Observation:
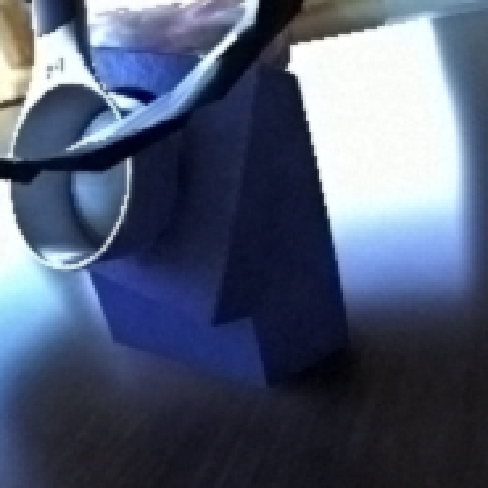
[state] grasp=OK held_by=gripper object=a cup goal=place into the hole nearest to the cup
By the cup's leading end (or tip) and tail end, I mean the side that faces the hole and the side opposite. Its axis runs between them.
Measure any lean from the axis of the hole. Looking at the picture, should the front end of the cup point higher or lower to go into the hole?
higher
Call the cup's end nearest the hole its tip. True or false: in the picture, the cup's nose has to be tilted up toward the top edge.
True
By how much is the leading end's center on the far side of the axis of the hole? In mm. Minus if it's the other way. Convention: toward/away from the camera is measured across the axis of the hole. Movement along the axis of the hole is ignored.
-0.9
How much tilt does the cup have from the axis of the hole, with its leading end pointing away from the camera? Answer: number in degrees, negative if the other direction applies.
-1
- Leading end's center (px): (119, 177)
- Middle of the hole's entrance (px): (122, 169)
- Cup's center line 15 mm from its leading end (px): (85, 175)
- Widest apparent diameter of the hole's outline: 165 px
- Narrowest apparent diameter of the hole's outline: 119 px
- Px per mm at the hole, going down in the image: 3.0
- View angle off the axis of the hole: 44°
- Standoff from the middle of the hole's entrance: 2.2 mm
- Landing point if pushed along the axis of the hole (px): (124, 177)
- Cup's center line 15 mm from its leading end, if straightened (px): (86, 177)
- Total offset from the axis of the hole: 3.1 mm
